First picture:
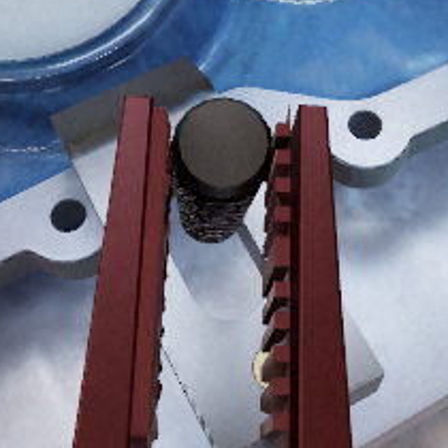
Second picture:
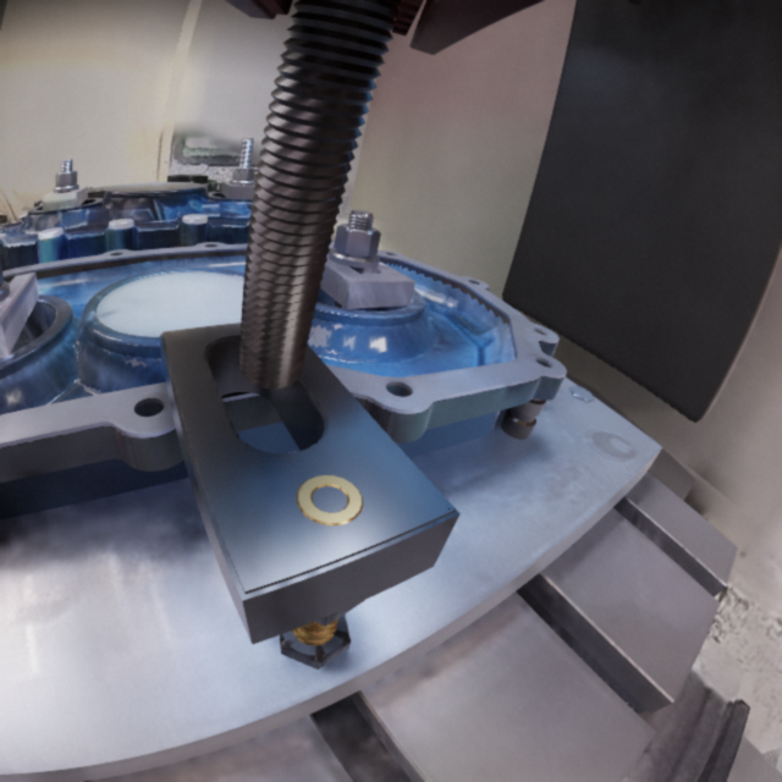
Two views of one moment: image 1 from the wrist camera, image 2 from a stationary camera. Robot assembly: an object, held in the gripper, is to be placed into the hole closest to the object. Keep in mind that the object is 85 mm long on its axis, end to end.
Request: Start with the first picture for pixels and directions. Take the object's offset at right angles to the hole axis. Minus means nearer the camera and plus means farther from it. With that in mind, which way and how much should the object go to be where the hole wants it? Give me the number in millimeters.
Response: -1.2 mm
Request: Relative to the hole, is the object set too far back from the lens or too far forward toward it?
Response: Too far back from the lens, 1.2 mm.
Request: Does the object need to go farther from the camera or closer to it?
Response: Closer to the camera, by 1.2 mm.
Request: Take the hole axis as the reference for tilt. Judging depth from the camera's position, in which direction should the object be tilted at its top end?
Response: Away from the camera's position
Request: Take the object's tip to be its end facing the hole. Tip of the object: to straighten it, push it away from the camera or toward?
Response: Toward
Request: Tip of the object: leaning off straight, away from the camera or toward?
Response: Away
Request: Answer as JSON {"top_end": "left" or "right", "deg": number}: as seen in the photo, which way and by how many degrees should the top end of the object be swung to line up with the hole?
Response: {"top_end": "left", "deg": 2}
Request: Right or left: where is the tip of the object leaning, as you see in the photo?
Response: left
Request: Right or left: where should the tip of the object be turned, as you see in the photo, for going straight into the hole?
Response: right
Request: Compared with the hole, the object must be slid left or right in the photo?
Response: Left
